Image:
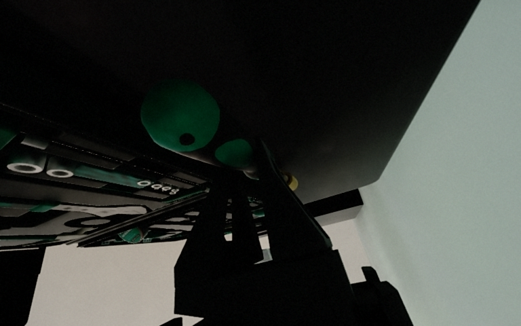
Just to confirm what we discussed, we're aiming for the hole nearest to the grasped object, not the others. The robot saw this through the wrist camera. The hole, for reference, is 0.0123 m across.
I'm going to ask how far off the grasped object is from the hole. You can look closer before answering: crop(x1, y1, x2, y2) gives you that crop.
crop(240, 130, 340, 230)
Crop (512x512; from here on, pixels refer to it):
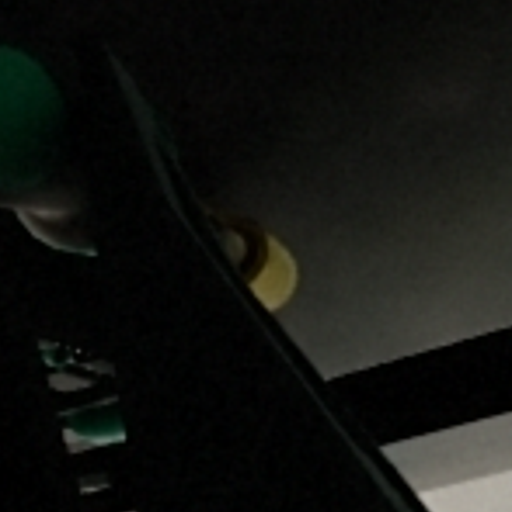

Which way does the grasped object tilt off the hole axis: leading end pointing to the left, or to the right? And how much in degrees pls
Left, 5°

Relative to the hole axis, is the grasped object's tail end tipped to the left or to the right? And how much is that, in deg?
Right, 5°

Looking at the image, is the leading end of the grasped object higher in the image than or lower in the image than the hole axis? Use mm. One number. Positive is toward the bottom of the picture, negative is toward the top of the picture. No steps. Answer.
1

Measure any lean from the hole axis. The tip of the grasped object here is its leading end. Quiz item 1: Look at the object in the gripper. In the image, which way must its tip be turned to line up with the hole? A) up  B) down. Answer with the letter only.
B

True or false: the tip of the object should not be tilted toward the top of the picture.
True
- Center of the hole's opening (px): (230, 251)
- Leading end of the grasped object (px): (226, 250)
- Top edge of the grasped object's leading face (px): (225, 231)
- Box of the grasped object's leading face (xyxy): [208, 231, 246, 269]
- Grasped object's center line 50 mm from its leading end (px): (179, 221)
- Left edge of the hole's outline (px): (207, 254)
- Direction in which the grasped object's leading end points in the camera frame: [0.32, 0.20, 0.93]

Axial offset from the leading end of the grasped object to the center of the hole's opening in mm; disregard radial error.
Unclear at this size: roughly 0 to 12 mm. A closer look would settle it.
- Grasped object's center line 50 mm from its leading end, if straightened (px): (159, 197)
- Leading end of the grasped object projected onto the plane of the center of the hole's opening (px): (234, 255)
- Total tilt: 8°
